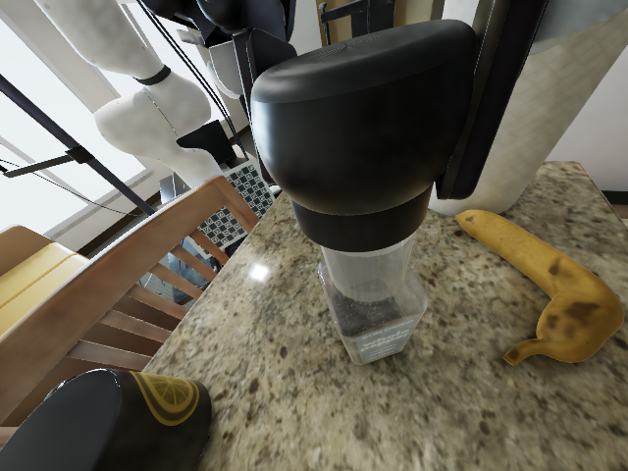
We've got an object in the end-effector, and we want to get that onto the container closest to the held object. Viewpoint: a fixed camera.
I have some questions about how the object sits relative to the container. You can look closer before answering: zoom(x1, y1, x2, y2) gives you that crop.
zoom(150, 0, 540, 390)
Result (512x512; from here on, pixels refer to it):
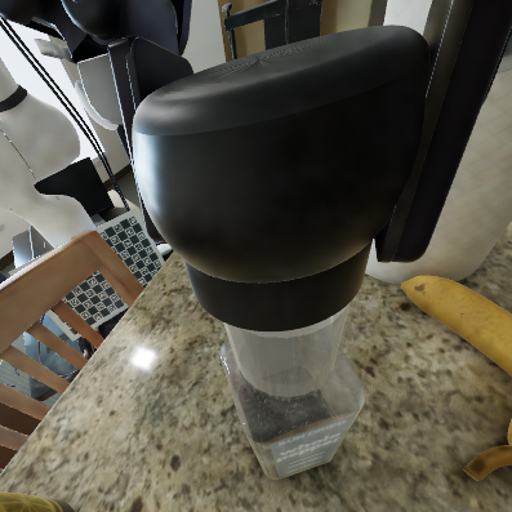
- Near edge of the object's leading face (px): x=274, y=332
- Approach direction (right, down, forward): [0.23, 0.65, 0.73]
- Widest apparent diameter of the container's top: 137 px
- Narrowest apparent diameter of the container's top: 93 px

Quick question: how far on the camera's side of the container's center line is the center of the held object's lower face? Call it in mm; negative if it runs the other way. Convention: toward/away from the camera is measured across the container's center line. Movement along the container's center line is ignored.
+1.7

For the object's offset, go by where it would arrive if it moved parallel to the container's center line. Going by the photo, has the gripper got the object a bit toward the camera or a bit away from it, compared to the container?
A bit toward the camera, 1.7 mm.

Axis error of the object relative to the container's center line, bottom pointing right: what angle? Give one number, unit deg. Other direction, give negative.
-1
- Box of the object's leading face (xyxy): [192, 221, 363, 332]
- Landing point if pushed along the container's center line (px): x=272, y=288
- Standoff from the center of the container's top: 9.1 mm
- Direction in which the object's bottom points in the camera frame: [0.21, 0.65, 0.73]
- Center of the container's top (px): x=279, y=284
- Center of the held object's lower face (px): x=270, y=266
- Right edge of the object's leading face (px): x=361, y=258
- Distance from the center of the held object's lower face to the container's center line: 2.7 mm
